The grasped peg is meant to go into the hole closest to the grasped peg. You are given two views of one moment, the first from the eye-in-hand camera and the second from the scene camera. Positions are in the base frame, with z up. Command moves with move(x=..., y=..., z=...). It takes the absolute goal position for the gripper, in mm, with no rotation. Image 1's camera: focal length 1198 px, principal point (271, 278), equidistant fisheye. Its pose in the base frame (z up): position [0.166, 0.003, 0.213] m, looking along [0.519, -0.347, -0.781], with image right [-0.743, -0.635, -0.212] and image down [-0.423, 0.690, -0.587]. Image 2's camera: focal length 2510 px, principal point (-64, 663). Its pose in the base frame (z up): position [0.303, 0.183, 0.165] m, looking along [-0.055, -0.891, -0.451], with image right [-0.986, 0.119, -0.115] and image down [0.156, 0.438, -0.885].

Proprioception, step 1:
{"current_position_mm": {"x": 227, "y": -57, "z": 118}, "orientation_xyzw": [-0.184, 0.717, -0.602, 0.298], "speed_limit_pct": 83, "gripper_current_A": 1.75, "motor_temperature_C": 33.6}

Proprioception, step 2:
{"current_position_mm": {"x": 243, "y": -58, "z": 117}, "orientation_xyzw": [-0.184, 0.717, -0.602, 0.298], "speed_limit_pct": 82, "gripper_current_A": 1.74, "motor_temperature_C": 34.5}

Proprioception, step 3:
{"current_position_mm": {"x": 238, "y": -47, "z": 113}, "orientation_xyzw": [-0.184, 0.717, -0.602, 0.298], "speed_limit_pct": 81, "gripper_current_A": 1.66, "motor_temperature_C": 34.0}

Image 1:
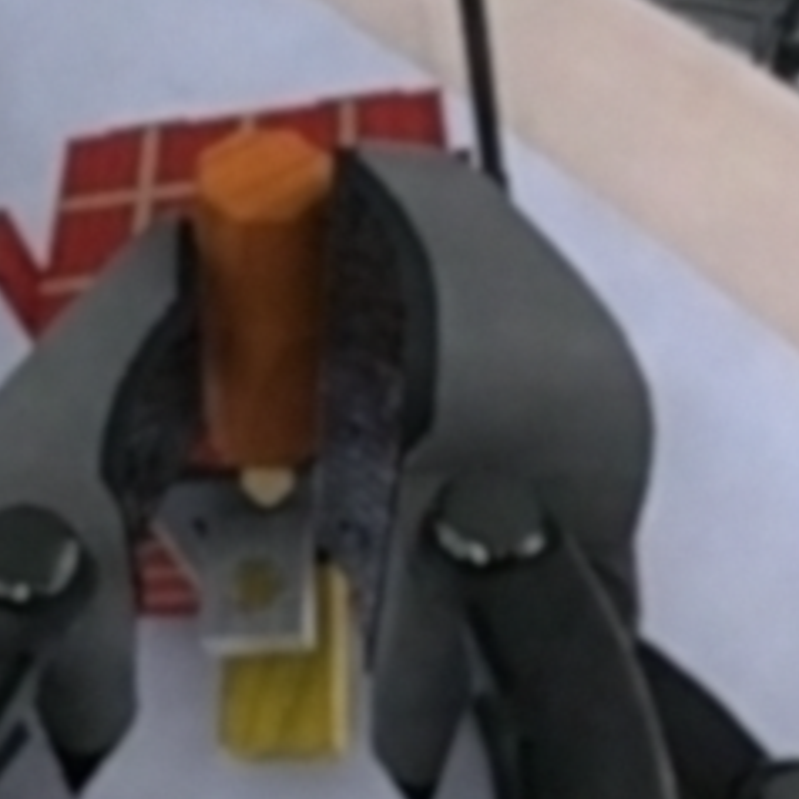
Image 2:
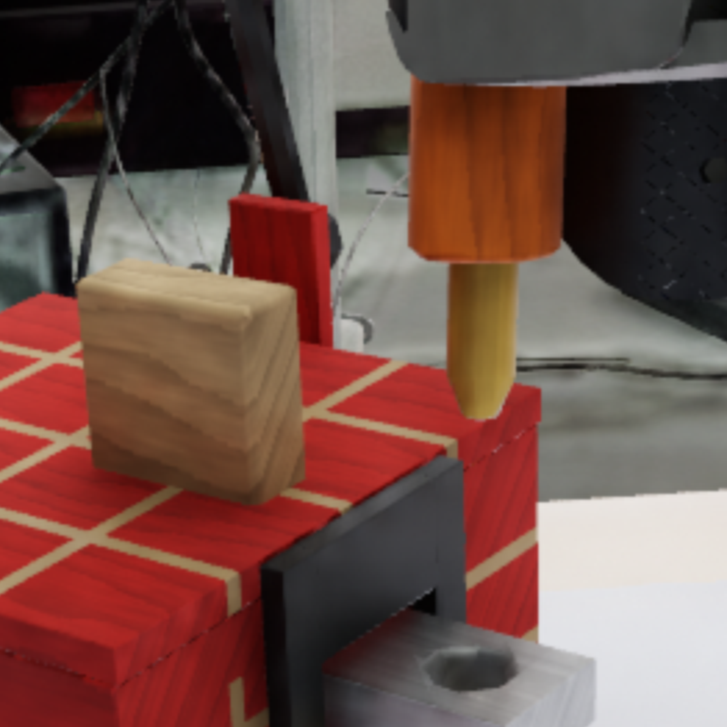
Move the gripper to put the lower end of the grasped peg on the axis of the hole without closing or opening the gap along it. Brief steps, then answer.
Now at {"x": 238, "y": -47, "z": 113}
Move by {"x": 4, "y": 7, "z": 0}
x: 238 + 4 = 242
y: -47 + 7 = -40
z: 113 + 0 = 113
Answer: move(x=242, y=-40, z=113)
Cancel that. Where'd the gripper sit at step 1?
{"x": 227, "y": -57, "z": 118}
